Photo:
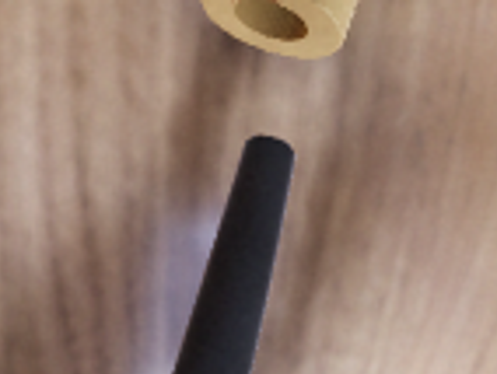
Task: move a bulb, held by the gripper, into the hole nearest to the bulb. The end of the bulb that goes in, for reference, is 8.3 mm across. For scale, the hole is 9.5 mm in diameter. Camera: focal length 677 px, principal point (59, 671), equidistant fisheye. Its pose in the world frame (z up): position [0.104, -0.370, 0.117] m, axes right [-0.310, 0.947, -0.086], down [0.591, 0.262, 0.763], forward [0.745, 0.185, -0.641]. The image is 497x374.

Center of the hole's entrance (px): (270, 20)
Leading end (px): (271, 142)
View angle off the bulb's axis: 70 deg
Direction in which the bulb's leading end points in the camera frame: [0.21, -0.86, -0.47]
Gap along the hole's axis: 16.5 mm
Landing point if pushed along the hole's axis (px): (308, 47)
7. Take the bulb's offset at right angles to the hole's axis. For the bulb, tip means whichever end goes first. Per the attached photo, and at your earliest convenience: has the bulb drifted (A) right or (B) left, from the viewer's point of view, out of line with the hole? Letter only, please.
A
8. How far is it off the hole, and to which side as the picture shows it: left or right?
5.5 mm to the right
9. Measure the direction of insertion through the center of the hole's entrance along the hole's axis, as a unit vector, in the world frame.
[-0.92, 0.00, -0.38]
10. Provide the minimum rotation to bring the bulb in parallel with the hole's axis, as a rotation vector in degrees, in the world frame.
[2, -1, -6]
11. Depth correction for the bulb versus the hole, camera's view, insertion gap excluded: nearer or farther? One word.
nearer
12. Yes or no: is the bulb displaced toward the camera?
No
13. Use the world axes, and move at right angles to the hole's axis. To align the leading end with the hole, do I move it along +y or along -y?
-y
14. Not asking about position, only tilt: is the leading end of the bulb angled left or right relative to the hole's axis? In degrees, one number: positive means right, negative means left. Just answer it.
-6
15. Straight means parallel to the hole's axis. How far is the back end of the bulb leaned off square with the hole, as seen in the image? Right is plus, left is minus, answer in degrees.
6°
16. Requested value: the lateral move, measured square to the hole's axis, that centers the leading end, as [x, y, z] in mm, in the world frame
[-0.9, -6.0, 2.1]
